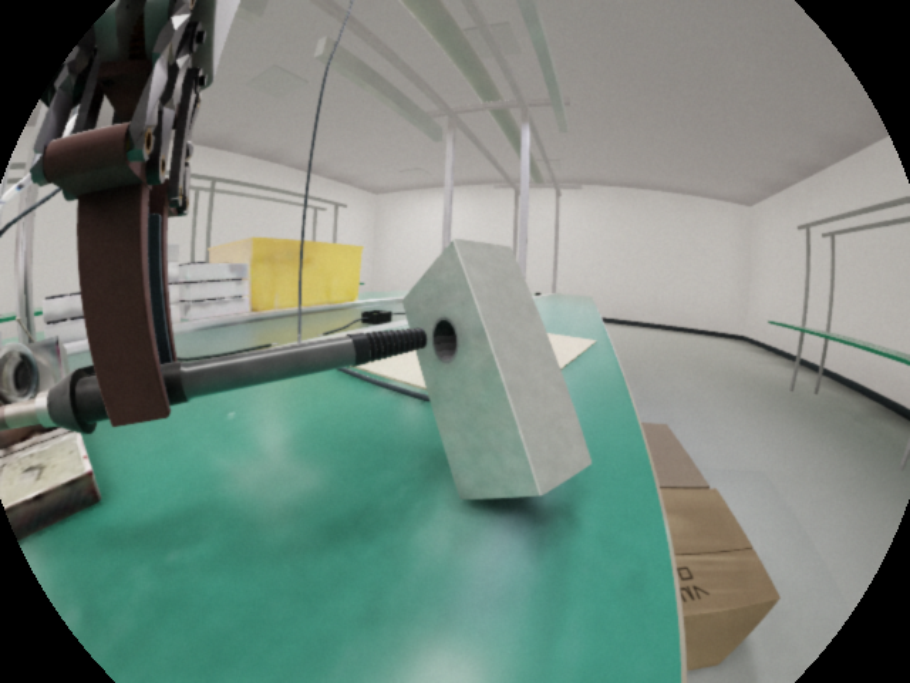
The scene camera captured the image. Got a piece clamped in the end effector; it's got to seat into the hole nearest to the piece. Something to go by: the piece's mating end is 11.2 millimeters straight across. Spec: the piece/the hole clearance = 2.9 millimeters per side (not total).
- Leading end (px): (423, 337)
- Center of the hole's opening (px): (444, 340)
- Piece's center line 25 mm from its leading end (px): (365, 347)
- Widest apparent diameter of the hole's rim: 41 px
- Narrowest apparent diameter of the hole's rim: 23 px
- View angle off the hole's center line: 56°
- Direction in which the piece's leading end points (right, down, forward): [0.80, -0.16, 0.58]
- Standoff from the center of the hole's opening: 10.9 mm
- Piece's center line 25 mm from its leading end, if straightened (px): (365, 342)
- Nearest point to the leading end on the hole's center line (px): (422, 342)
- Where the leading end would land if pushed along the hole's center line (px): (445, 335)
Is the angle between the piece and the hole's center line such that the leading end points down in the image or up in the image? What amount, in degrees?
4° up
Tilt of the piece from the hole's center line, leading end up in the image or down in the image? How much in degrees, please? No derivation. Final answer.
4° up
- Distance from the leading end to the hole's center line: 2.1 mm
